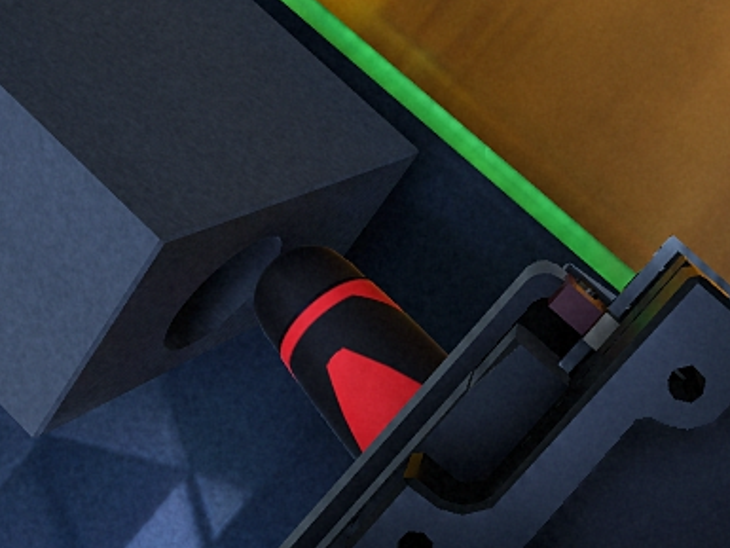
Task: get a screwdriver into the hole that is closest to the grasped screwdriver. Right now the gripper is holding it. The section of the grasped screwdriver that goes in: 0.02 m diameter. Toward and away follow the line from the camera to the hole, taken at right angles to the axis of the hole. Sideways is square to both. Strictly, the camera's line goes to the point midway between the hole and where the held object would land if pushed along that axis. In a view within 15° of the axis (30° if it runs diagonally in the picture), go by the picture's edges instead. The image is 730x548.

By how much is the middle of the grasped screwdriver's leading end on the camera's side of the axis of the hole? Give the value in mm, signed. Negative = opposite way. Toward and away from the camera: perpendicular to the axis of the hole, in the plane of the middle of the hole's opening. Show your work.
Leading end at (281, 267), hole at (224, 293)
Gap along the axis ≈ 3.1 mm
Pushed straight in, it lands at (267, 254)
Its miss has a component of 2.7 px farther from the camera
Scale that way ≈ 1.77 px/mm
Offset = 2.7 / 1.77 = 1.5 mm
Answer: -1.5
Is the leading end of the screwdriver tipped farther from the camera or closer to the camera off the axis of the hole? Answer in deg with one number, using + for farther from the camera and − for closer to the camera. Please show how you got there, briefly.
If it were straight, the screwdriver would be seen about 75° from end-on
It's seen about 61° from end-on
Its rear end leans 75 - 61 = 14° closer to the camera, so its leading end points farther from the camera
Answer: 14
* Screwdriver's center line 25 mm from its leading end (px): (377, 377)
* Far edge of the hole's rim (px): (240, 306)
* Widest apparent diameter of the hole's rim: 158 px
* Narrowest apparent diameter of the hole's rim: 43 px
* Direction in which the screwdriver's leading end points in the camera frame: [-0.67, -0.63, 0.39]
